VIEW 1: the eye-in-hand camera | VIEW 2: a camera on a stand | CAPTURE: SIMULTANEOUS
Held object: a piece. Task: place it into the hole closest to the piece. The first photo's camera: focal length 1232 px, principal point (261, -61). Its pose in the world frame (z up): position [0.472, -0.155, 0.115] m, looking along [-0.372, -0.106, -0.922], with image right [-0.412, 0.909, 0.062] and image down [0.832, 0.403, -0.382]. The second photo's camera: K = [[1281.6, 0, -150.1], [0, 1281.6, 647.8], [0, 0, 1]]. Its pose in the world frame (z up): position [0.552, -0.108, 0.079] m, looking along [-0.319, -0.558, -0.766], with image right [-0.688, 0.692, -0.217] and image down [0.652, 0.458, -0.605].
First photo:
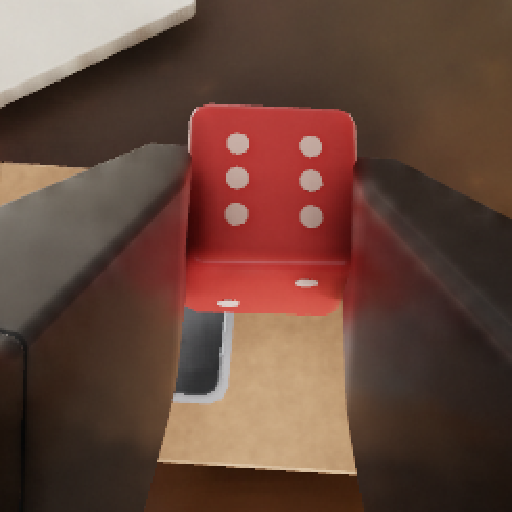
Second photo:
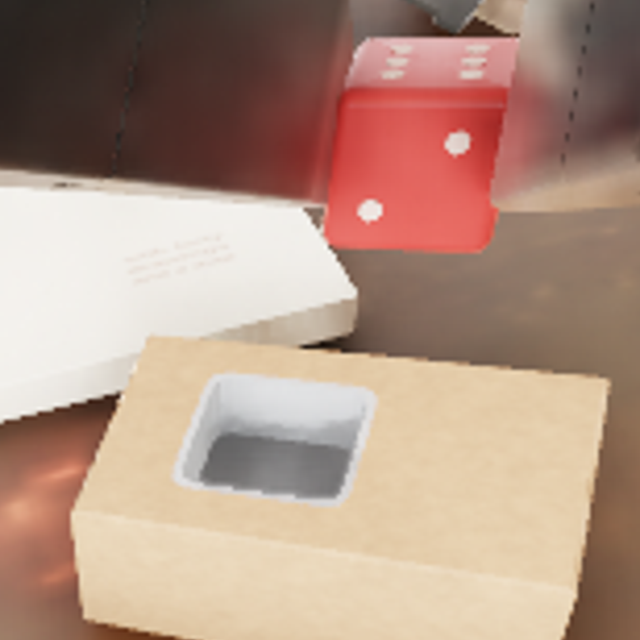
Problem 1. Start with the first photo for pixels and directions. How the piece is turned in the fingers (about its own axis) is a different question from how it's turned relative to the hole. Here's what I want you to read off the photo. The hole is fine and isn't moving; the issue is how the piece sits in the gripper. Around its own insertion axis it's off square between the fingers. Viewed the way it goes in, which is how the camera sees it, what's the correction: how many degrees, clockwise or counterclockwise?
2.4 degrees clockwise
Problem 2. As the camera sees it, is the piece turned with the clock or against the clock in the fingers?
against
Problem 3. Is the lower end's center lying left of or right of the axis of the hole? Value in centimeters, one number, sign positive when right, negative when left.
1.05
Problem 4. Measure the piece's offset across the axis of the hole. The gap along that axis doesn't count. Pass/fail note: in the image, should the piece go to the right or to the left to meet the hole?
To the left
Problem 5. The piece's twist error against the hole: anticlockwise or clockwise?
The twist error is anticlockwise.
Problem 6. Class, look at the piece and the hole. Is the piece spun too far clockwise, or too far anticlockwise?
anticlockwise
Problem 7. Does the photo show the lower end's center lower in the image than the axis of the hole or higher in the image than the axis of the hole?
higher
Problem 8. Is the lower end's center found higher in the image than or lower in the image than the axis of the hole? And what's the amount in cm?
higher, 0.36 cm
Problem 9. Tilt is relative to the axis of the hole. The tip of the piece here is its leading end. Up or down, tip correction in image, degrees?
Up 10.9°
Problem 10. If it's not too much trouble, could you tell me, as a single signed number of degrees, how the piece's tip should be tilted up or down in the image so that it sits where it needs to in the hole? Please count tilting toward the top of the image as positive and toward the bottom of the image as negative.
+10.9°
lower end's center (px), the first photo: (261, 239)
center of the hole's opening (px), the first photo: (149, 309)
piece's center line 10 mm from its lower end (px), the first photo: (270, 198)
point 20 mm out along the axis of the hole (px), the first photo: (144, 286)
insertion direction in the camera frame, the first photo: [-0.06, 0.38, 0.92]
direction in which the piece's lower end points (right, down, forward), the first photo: [-0.07, 0.55, 0.83]
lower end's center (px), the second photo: (410, 221)
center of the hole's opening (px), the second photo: (274, 436)
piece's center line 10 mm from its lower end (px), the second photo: (427, 110)
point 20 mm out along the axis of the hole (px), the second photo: (282, 284)
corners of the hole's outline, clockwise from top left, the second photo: (216, 376), (371, 393), (339, 503), (176, 480)
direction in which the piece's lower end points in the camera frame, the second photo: [0.14, 0.74, 0.66]
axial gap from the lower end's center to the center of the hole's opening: 2.48 cm
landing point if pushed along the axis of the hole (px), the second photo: (383, 421)
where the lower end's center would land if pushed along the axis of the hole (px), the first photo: (247, 275)
